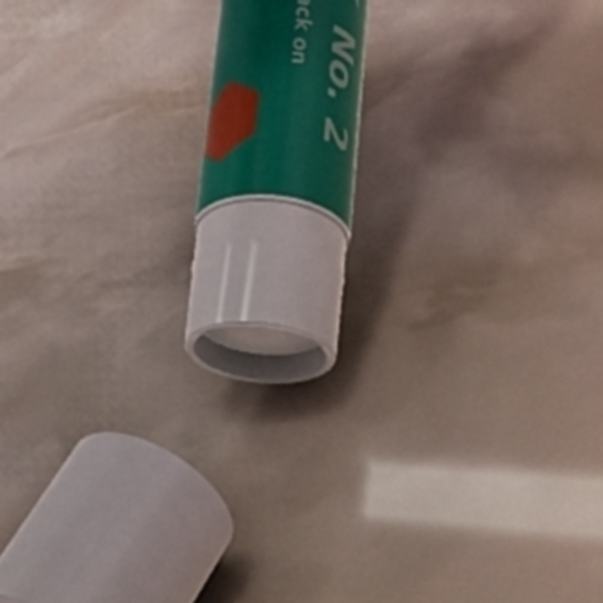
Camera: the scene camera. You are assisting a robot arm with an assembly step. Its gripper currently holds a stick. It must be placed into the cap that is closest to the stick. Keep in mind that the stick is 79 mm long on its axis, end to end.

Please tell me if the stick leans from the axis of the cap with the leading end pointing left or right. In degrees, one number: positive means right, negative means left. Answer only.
24

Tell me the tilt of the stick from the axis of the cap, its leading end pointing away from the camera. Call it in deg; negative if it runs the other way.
11

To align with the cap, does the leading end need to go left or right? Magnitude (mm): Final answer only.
left, 1.7 mm

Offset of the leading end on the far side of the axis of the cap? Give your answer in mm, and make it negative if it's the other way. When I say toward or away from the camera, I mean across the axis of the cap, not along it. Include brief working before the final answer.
Leading end at [259, 355], cap at [151, 495]
Gap along the axis ≈ 23.8 mm
Pushed straight in, it lands at [164, 506]
Its miss has a component of 1.9 px away from the camera
Scale that way ≈ 4.55 px/mm
Offset = 1.9 / 4.55 = 0.4 mm
Final answer: 0.4
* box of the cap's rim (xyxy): [77, 437, 228, 551]
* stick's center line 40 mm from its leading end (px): [288, 66]
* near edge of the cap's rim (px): [175, 457]
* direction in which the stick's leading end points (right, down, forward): [-0.10, 0.94, -0.34]
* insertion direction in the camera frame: [-0.44, 0.71, -0.55]
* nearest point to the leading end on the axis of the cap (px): [248, 345]
